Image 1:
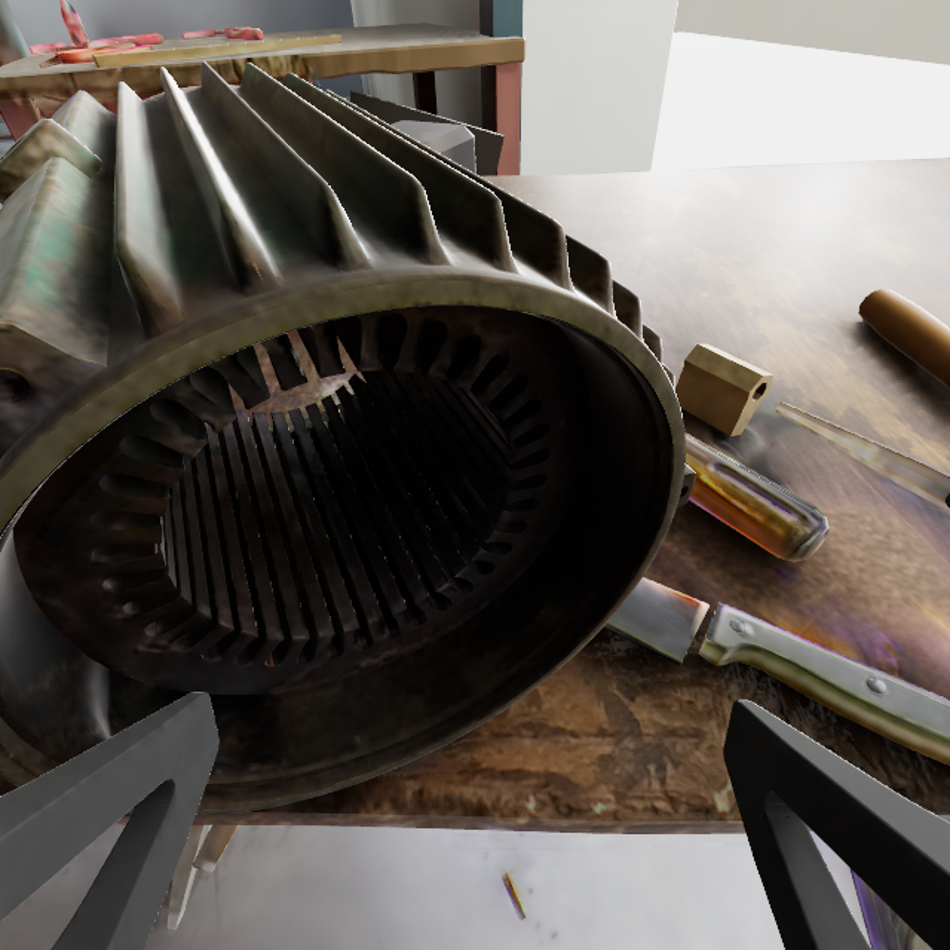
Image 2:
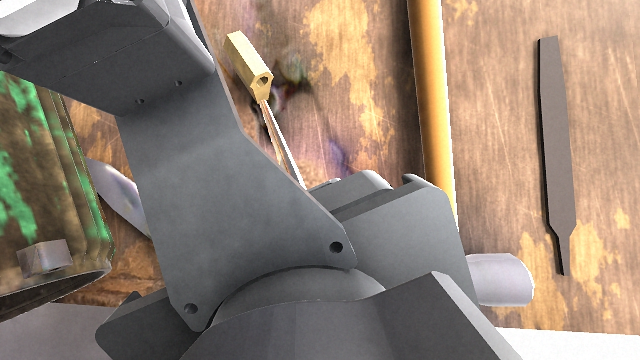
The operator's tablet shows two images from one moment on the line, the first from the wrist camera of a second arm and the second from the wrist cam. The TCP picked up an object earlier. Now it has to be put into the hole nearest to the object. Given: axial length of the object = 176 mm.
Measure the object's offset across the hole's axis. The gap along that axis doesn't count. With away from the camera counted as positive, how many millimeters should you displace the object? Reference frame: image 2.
3.2 mm
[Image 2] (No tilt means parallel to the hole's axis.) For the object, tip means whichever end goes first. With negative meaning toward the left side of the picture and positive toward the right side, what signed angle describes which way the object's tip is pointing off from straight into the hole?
+11°
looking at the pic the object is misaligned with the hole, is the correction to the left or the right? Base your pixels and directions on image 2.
to the right
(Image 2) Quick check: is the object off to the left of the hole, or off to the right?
It's off to the left.
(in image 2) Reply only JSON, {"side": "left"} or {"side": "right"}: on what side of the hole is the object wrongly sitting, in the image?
{"side": "left"}
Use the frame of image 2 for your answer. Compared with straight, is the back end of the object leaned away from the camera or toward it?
Toward the camera
